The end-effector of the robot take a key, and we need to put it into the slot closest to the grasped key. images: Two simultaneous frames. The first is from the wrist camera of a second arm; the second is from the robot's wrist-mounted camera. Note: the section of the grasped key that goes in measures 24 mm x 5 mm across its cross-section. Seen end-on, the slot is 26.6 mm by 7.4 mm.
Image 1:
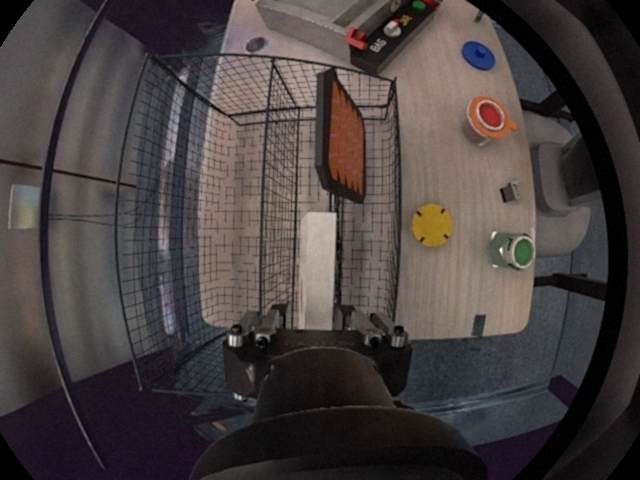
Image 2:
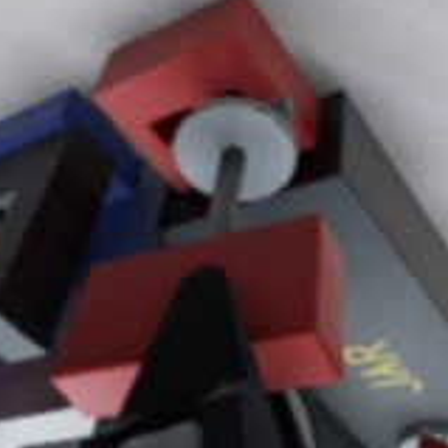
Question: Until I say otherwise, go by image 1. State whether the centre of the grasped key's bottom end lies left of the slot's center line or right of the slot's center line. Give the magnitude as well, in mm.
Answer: 14.9 mm right

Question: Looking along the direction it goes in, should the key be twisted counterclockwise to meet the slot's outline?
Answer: Yes.

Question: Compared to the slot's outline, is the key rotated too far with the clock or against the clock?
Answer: with

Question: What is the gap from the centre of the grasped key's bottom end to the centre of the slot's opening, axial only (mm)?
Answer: 8.3

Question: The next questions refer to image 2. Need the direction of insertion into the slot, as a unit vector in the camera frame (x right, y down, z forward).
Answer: [0.15, -0.64, 0.75]

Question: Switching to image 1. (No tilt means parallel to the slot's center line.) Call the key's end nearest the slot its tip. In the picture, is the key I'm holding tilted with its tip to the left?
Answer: Yes

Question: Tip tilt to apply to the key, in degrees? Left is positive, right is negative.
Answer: -5°

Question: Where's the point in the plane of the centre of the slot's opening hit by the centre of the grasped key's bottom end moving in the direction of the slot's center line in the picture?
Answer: [434, 5]

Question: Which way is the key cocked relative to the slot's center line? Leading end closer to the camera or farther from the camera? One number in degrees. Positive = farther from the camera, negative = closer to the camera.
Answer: -3

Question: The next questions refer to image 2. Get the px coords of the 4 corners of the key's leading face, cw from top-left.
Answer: [191, 119], [287, 91], [295, 107], [199, 134]

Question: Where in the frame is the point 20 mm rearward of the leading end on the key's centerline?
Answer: [230, 171]

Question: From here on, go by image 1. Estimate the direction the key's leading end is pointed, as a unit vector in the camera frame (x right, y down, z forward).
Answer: [0.06, 0.01, 1.00]

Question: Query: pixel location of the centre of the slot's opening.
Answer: [427, 3]

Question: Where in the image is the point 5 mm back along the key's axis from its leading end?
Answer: [435, 1]

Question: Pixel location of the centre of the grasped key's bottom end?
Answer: [434, 3]

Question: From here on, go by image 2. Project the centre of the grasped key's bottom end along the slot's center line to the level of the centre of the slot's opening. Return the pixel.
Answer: [246, 90]

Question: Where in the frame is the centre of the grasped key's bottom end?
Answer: [242, 113]

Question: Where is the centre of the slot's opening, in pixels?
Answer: [200, 118]

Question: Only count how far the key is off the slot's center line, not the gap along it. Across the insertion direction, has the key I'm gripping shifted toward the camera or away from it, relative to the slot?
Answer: It has shifted toward the camera.

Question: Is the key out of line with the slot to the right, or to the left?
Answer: right
